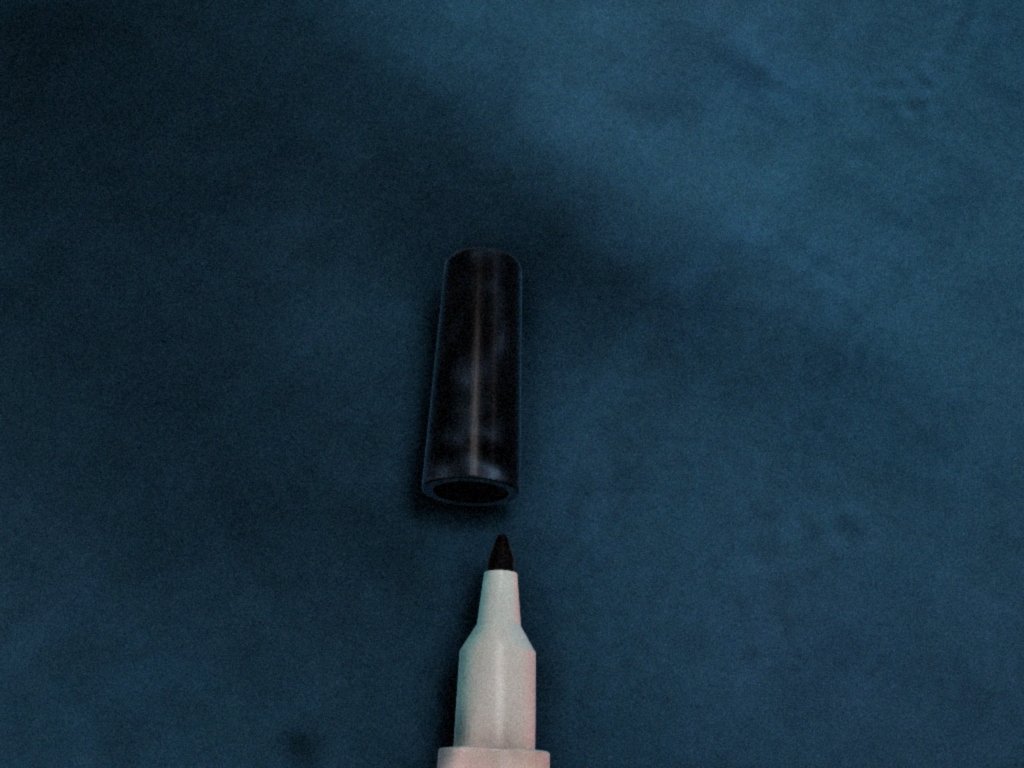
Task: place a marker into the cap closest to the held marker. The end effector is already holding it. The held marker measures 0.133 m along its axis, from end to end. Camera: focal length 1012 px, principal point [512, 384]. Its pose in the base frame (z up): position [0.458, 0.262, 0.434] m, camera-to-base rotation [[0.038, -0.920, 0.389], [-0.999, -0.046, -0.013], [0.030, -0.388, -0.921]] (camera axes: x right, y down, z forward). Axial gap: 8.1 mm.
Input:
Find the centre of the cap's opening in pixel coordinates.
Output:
[470, 492]
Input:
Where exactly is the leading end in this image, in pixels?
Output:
[502, 535]
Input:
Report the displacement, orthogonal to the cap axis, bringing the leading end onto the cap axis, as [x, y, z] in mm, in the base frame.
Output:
[0.0, 5.4, -3.9]
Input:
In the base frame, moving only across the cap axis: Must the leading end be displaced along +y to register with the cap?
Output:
Yes
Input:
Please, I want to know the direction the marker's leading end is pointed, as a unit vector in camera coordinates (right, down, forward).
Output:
[0.03, -0.92, 0.39]
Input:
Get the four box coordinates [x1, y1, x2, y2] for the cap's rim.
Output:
[433, 481, 508, 503]
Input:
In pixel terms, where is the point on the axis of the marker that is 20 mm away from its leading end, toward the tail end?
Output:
[497, 665]
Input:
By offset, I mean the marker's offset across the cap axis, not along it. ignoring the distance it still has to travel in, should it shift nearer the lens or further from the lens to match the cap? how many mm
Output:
further from the lens, 4 mm
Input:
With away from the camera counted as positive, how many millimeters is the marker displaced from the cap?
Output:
-4 mm
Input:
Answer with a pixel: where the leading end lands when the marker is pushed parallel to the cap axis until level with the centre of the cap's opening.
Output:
[504, 486]
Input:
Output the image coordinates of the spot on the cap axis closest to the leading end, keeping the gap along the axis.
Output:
[468, 540]
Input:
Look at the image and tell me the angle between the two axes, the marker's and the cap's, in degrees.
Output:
0 deg
